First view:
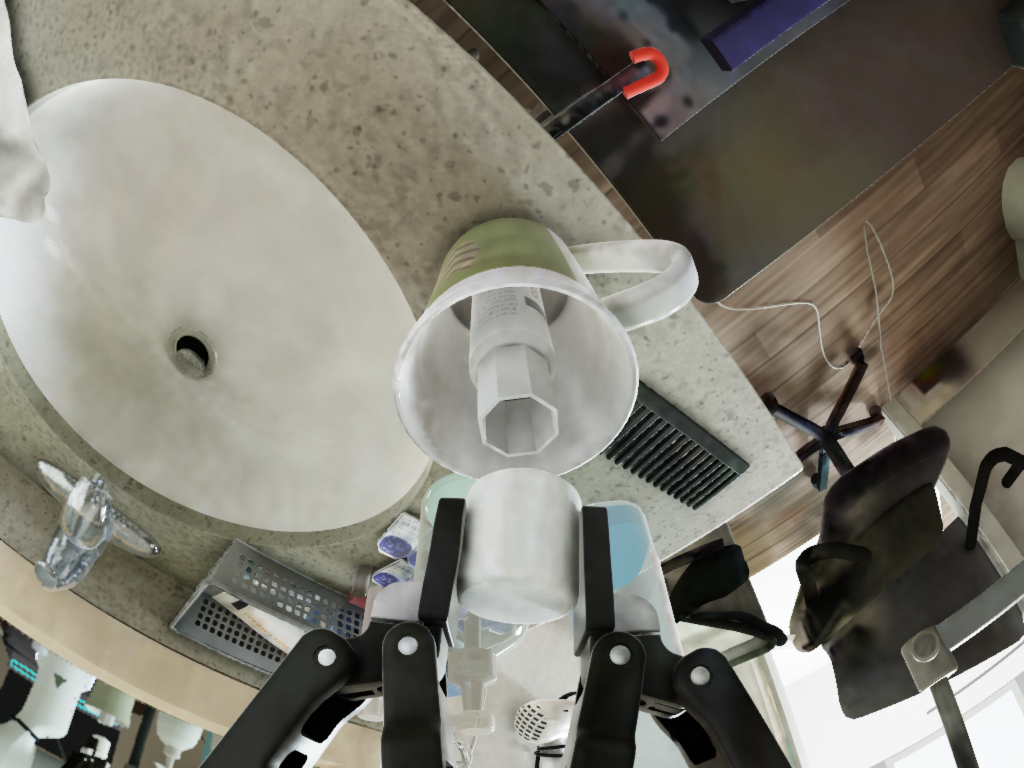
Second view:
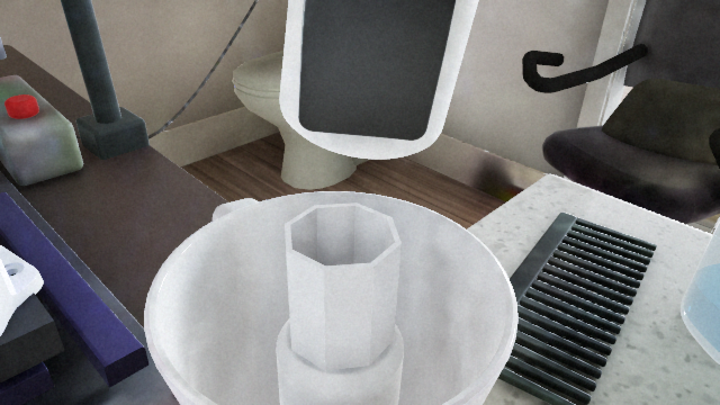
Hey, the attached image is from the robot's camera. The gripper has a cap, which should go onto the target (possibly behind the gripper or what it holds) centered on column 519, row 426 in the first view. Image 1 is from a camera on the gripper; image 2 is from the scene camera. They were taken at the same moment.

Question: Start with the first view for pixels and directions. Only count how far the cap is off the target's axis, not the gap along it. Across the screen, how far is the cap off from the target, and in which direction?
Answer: 0.8 mm to the left
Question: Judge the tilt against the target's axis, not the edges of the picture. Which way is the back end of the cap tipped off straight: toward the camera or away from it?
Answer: The back end is tipped away from the camera.
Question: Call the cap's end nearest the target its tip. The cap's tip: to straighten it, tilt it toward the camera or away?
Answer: Away, by 6°.
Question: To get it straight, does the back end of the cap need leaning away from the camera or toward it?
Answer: Toward the camera
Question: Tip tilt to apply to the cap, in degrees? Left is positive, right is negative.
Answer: +8°
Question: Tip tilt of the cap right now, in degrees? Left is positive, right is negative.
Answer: -8°
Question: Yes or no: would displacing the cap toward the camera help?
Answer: Yes
